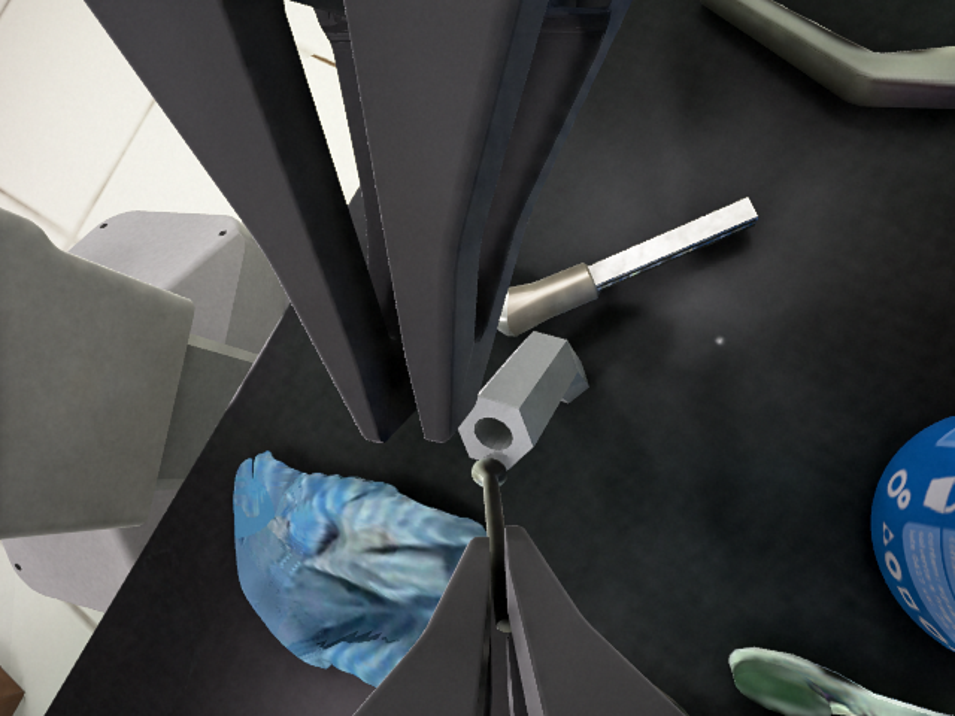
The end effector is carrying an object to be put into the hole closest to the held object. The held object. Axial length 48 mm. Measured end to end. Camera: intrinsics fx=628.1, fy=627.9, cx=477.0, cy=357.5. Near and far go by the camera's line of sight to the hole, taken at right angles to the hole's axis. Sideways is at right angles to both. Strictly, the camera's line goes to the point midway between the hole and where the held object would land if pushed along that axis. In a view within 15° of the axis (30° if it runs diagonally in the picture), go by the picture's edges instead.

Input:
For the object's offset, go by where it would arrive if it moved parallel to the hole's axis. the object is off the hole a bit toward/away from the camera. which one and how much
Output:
away, 7 mm
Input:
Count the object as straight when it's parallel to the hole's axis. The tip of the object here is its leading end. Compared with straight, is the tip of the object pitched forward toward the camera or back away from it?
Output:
The tip is pitched back away from the camera.
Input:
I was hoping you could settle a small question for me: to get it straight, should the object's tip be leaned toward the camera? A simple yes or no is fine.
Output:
Yes
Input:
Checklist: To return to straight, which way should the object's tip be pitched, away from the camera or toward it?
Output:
The tip should be pitched 13.8° toward the camera.
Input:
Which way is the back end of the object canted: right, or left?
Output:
It's canted right.
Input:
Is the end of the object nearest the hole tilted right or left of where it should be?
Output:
left
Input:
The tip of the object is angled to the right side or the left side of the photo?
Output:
It is angled to the left side.
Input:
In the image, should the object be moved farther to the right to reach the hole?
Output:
No
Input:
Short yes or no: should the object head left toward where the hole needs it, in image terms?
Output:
Yes
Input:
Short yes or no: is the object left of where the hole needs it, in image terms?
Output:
No
